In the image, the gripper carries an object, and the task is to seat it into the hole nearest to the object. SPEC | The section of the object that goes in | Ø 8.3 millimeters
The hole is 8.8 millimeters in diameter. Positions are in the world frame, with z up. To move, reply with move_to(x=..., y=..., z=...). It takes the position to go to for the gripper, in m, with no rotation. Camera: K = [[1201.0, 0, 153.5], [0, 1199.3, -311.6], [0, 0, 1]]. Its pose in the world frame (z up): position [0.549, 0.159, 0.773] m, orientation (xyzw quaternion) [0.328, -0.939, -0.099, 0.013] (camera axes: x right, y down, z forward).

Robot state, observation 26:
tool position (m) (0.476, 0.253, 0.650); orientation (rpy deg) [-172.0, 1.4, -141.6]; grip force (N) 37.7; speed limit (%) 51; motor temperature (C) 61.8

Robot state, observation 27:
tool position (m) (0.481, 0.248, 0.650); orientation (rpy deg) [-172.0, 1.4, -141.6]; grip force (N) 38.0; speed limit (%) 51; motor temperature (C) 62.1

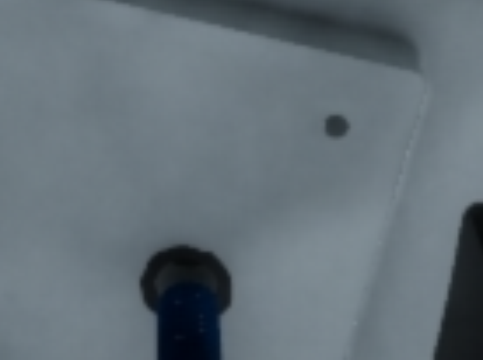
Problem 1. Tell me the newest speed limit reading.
51%

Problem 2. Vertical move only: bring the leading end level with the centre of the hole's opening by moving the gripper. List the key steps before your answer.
Now at (0.481, 0.248, 0.650)
Move by (0.000, 0.000, -0.006)
x: 0.481 + 0.000 = 0.481
y: 0.248 + 0.000 = 0.248
z: 0.650 - 0.006 = 0.644
=> move_to(x=0.481, y=0.248, z=0.644)
